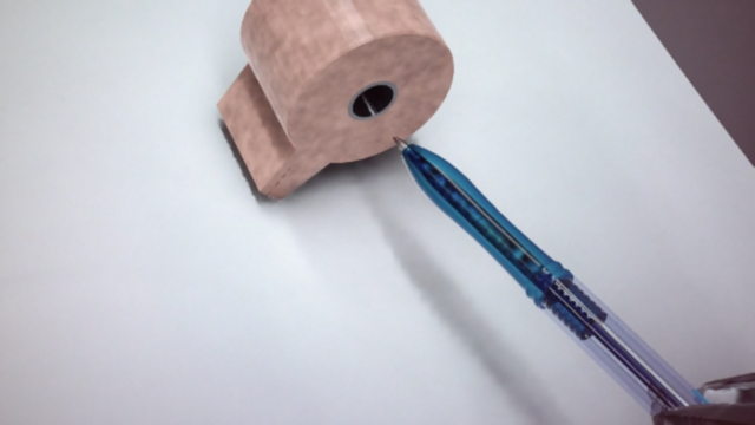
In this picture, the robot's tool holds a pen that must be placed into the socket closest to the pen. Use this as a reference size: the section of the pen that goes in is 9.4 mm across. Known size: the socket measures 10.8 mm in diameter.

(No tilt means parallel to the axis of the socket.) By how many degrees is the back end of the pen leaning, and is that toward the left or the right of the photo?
13.9°, toward the right.
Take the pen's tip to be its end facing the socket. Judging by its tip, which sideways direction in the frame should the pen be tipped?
Right
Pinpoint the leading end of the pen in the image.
[393, 136]
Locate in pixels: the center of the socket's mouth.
[372, 101]
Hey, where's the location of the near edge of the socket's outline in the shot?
[366, 89]
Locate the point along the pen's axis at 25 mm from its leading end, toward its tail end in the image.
[462, 202]
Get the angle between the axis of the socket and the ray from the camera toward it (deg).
54.7
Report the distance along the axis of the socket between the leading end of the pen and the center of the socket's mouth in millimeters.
11.6 mm
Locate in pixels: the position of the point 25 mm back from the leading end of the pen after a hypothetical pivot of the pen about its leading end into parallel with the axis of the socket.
[439, 216]
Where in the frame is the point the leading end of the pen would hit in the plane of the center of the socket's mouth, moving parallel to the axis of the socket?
[373, 101]
